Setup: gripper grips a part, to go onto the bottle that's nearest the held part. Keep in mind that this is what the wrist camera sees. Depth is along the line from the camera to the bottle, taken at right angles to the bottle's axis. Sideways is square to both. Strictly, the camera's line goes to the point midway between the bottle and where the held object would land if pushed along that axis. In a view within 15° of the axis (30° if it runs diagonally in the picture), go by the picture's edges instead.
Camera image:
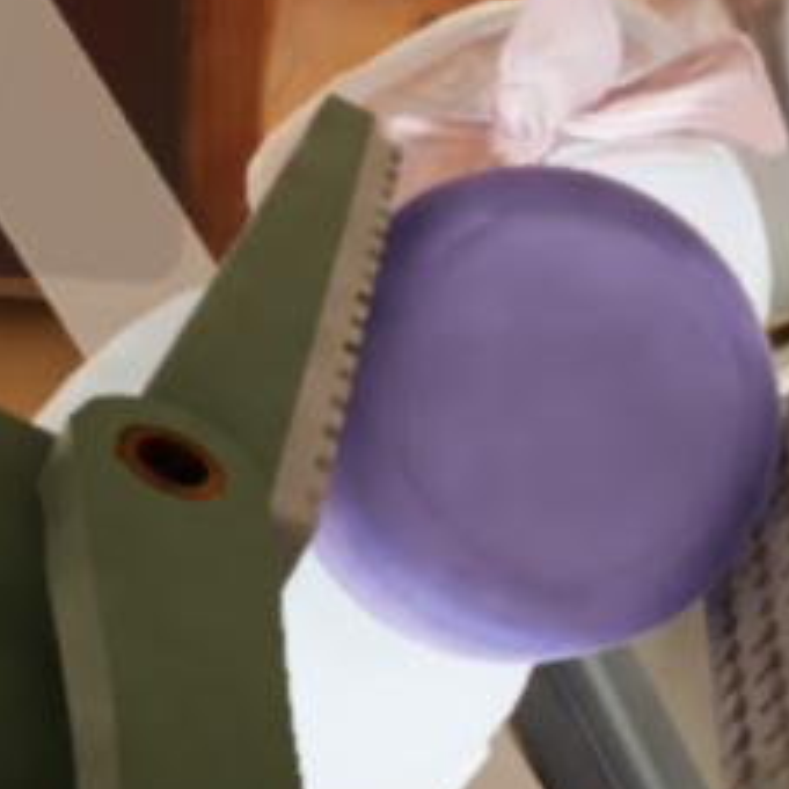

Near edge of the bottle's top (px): (276, 555)
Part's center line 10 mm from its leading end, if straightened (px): (549, 403)
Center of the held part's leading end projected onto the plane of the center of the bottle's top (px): (397, 490)
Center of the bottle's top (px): (428, 468)
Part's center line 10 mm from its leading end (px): (538, 409)
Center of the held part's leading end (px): (504, 429)
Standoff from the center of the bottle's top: 28.8 mm
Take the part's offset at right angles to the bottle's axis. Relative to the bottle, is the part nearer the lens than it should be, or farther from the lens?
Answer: Nearer
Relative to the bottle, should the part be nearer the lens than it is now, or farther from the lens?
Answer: Farther
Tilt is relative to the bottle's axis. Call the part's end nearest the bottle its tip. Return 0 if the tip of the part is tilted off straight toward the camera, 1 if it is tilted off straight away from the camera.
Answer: 1
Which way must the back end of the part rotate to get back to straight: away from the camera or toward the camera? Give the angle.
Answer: Away from the camera, 7°
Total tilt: 7 deg
